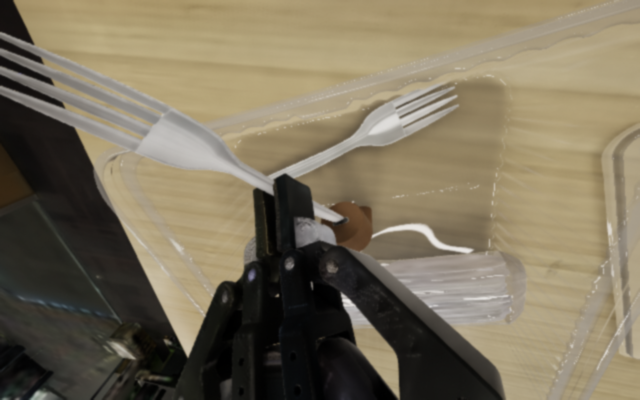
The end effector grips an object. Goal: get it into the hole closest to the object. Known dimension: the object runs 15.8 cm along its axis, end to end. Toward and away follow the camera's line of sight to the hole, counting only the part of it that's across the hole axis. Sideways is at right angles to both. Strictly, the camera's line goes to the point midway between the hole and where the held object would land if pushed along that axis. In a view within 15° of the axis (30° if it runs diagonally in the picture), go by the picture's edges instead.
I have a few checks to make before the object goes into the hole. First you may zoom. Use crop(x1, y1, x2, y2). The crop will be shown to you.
crop(290, 160, 390, 260)
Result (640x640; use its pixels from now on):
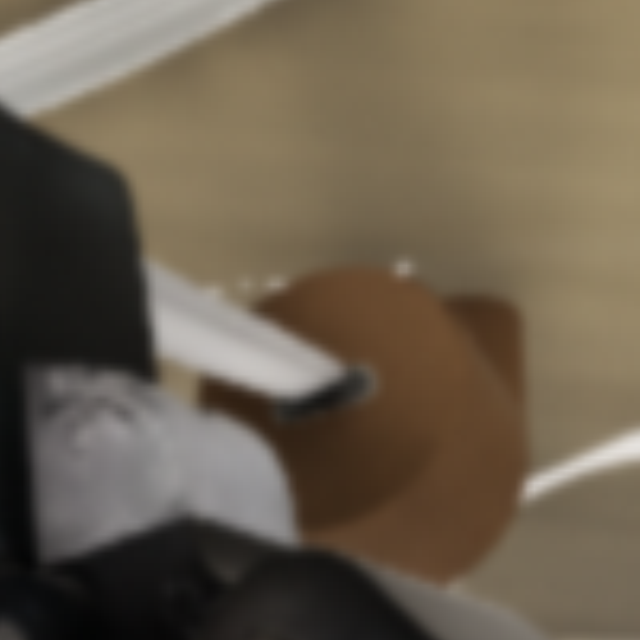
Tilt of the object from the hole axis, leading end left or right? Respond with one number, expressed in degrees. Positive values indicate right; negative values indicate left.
13
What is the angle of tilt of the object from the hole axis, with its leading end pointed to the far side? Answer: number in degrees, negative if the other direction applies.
4
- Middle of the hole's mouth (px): [322, 392]
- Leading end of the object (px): [321, 383]
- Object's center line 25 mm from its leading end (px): [191, 322]
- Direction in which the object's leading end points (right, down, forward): [0.59, 0.31, 0.74]
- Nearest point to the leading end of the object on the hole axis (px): [318, 388]
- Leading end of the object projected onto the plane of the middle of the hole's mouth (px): [326, 388]
